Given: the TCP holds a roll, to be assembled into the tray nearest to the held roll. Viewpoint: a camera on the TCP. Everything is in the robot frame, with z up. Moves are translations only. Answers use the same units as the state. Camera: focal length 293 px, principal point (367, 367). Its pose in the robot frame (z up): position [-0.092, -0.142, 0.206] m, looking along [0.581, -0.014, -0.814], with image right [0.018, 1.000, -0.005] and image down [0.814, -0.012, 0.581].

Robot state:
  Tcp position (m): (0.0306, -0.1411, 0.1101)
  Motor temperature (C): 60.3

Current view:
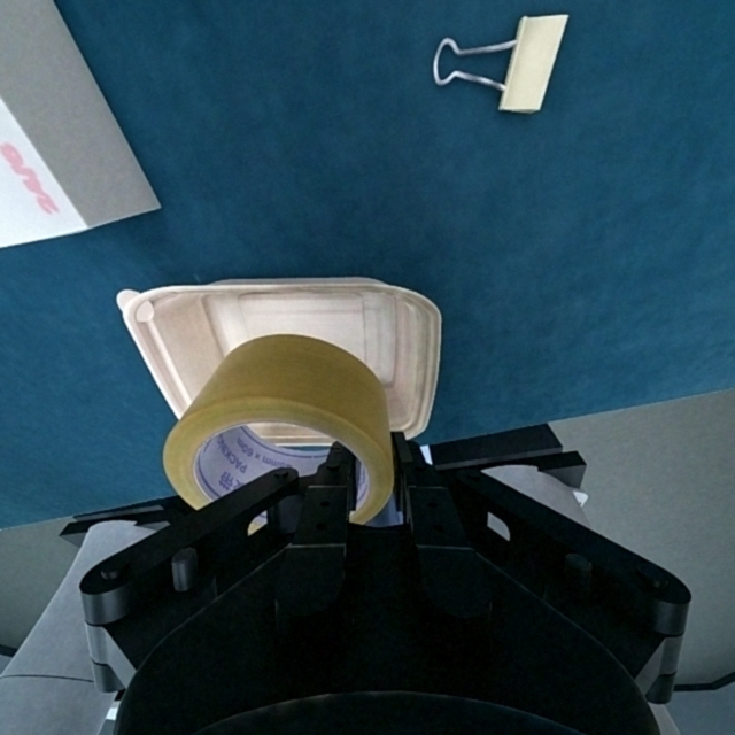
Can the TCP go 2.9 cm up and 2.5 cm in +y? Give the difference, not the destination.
(0.0000, 0.0250, 0.0290)
